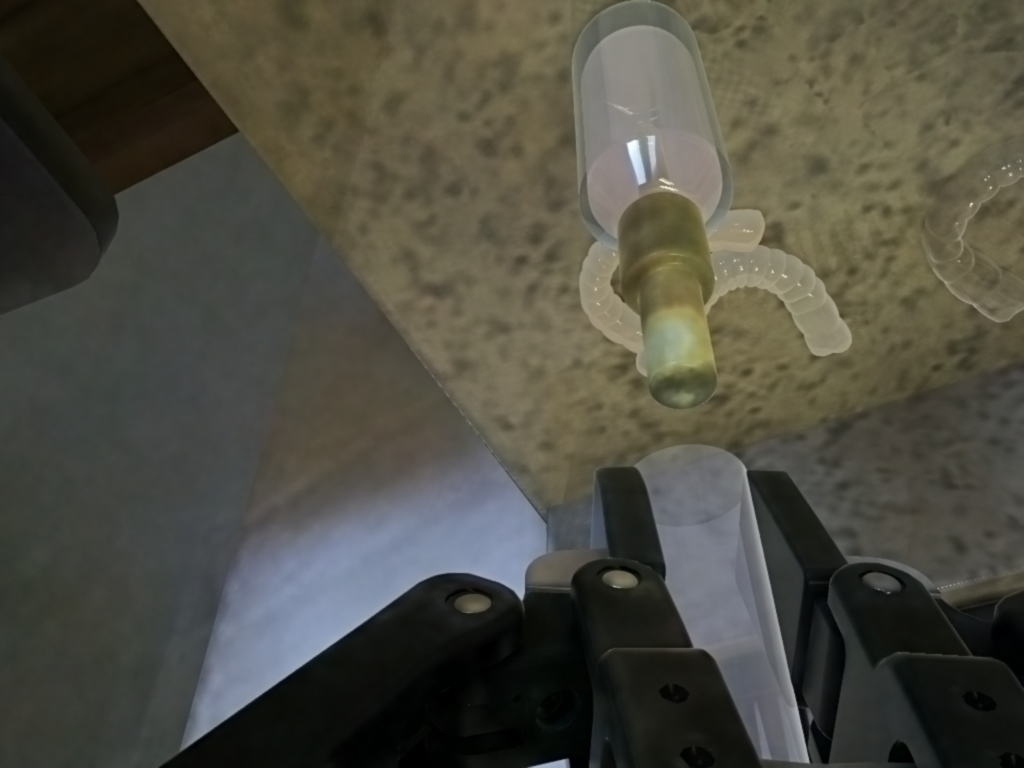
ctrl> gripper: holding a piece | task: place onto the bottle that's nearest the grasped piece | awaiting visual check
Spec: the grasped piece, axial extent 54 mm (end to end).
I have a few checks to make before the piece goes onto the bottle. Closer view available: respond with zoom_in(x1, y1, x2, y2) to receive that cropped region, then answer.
zoom_in(500, 248, 1020, 768)
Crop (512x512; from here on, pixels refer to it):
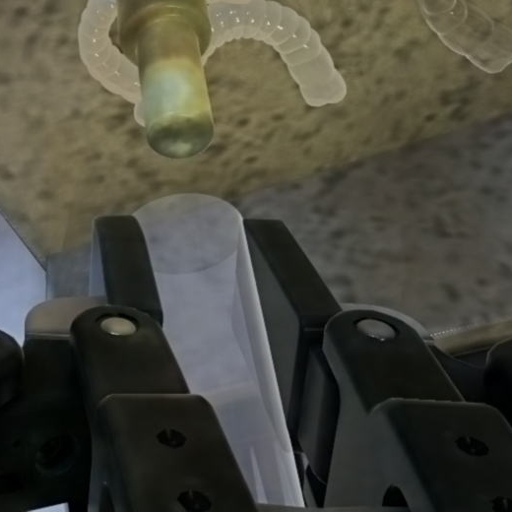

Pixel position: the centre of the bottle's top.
[180, 138]

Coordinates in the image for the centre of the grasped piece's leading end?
[182, 235]

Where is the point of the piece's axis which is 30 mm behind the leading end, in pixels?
[207, 385]

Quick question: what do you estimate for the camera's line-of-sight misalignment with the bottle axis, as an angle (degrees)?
44°

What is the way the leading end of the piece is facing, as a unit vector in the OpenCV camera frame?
[0.01, -0.67, 0.74]

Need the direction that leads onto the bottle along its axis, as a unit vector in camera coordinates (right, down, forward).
[0.03, -0.69, 0.73]

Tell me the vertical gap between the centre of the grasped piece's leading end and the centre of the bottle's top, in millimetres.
14.7 mm

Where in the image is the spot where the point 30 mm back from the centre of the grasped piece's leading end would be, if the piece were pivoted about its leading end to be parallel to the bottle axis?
[202, 387]

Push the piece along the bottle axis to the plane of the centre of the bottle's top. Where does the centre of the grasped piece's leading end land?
[174, 174]

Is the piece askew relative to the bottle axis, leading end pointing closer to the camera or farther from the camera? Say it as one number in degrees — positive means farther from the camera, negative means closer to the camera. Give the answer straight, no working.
1

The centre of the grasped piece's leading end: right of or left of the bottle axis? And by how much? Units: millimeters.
Left, 2.0 mm

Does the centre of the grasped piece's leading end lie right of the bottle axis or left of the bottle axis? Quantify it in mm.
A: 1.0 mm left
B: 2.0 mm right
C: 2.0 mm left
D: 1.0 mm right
C

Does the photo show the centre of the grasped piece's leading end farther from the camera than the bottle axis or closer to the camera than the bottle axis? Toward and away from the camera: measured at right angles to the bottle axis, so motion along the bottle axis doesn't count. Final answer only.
Farther

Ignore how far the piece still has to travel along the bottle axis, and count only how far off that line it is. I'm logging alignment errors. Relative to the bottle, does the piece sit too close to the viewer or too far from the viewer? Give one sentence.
It sits too far from the viewer.
